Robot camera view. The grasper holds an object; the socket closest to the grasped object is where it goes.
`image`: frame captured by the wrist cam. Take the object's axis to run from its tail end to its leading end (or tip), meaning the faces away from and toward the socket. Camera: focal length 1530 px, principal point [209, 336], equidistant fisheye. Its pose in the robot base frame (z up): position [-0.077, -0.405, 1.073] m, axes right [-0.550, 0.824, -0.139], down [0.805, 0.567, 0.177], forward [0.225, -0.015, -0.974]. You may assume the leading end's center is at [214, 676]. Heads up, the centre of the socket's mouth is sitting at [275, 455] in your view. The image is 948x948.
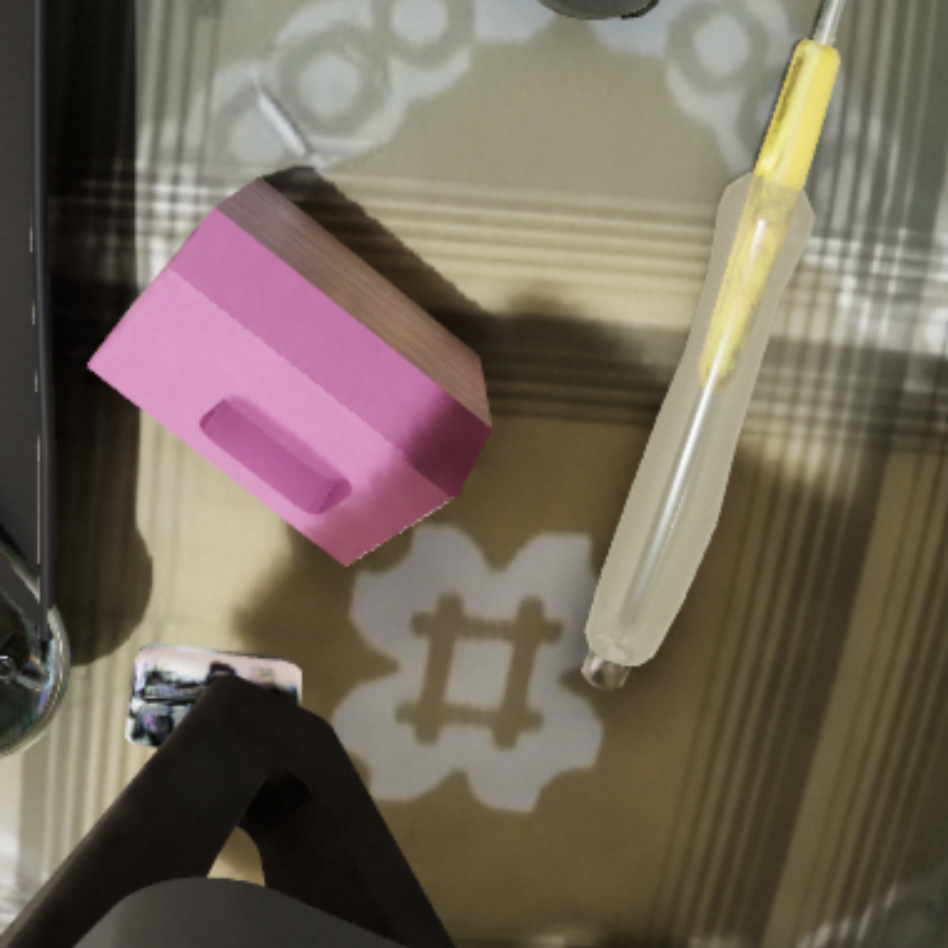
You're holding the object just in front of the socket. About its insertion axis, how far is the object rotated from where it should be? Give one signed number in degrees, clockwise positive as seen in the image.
-21°
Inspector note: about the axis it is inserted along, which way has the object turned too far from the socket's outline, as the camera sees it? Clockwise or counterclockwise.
counterclockwise
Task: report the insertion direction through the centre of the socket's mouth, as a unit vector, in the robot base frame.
[-0.66, 0.00, -0.75]
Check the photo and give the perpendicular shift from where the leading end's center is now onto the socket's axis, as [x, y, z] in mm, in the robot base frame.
[1.6, -7.4, -1.4]
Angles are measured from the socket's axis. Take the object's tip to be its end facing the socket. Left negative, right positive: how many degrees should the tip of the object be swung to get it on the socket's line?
23°
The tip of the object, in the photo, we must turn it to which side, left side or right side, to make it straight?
right
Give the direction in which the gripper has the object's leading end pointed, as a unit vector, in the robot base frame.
[-0.39, -0.37, -0.85]
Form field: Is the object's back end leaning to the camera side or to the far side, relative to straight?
The back end leans 15° to the camera side.
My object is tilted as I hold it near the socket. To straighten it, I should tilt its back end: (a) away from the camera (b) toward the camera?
a
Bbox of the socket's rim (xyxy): [192, 386, 362, 520]
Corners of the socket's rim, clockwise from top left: [192, 426], [234, 386], [362, 486], [314, 520]
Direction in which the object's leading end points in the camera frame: [0.03, -0.67, 0.74]
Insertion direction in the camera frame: [0.47, -0.67, 0.58]
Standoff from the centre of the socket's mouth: 30.9 mm
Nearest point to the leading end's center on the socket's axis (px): [155, 645]
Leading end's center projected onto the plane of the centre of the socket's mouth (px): [330, 482]
